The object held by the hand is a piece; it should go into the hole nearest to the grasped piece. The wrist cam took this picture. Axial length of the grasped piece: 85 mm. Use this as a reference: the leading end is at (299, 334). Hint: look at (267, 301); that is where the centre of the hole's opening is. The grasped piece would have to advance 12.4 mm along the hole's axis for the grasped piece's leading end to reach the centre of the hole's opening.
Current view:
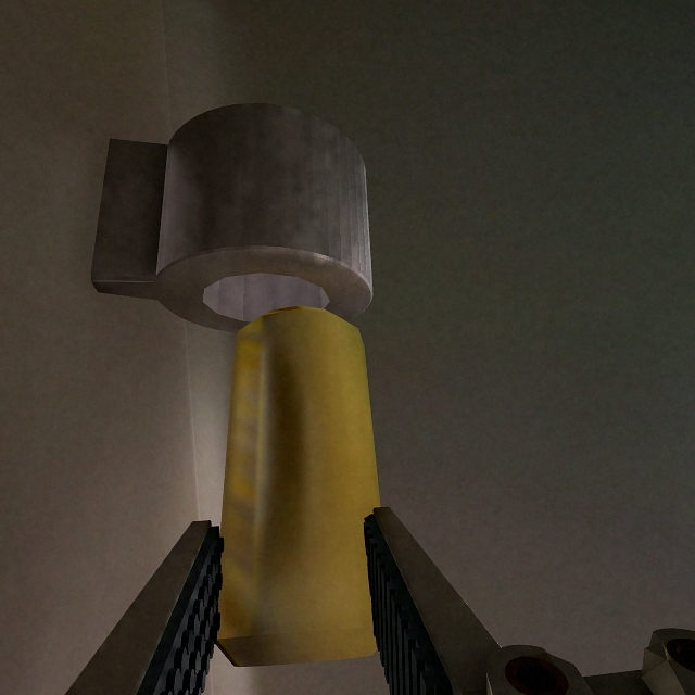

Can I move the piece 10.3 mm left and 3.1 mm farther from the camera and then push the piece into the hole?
Not yet. Tilt the piece's tail end 15° farther from the camera, pivoting on its leading end. Then make that move, and guide it straight in.
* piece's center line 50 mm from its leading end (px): (301, 496)
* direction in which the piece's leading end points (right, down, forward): [-0.07, -0.84, 0.53]
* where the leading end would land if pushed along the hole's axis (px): (299, 298)
